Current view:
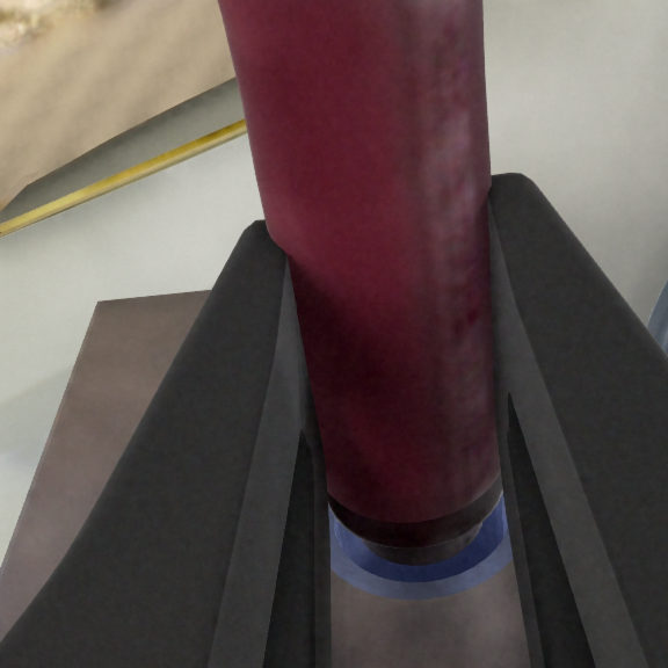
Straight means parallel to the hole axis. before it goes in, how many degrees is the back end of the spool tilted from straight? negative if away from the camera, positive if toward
+3°
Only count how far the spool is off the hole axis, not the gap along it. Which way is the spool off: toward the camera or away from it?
Toward the camera, 5 mm.
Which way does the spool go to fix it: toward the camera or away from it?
Away from the camera, 5 mm.
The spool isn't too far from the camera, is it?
No, it isn't.
